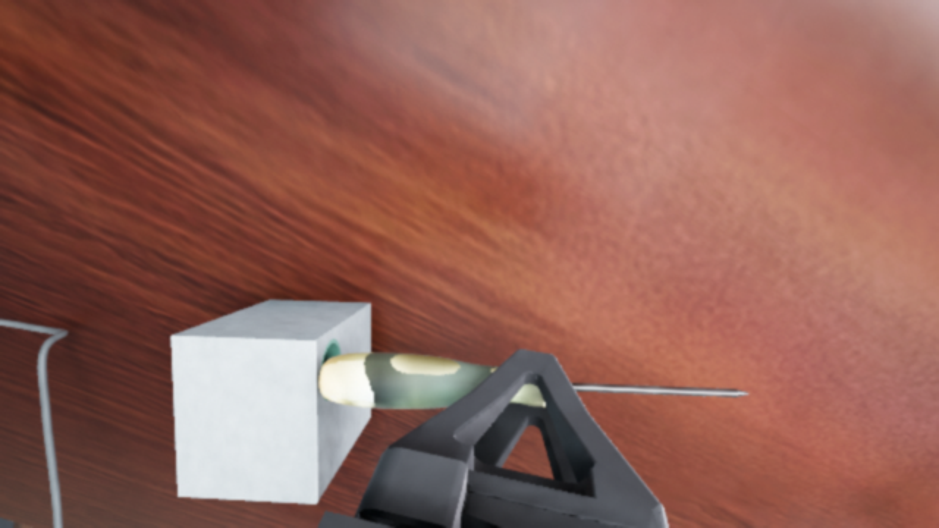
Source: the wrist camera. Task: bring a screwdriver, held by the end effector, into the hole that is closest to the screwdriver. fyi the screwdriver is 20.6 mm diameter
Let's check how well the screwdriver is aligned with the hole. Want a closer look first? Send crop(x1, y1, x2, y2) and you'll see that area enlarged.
crop(270, 220, 530, 480)
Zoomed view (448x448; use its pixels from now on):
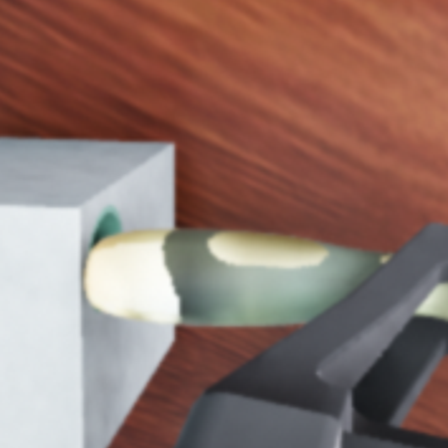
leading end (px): [89, 272]
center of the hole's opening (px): [106, 257]
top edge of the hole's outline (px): [111, 212]
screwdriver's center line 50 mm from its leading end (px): [315, 280]
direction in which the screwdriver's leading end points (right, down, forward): [-1.00, -0.02, 0.04]
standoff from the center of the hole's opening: 1.1 mm
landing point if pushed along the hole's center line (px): [85, 272]
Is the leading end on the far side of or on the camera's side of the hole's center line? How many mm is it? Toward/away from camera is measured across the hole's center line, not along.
camera's side, 12.8 mm
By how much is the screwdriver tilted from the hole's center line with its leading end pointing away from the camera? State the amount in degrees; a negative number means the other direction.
-1
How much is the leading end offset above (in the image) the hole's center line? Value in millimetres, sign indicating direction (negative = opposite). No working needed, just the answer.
-3.4
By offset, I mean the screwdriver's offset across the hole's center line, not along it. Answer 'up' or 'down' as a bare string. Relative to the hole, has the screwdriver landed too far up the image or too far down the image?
down
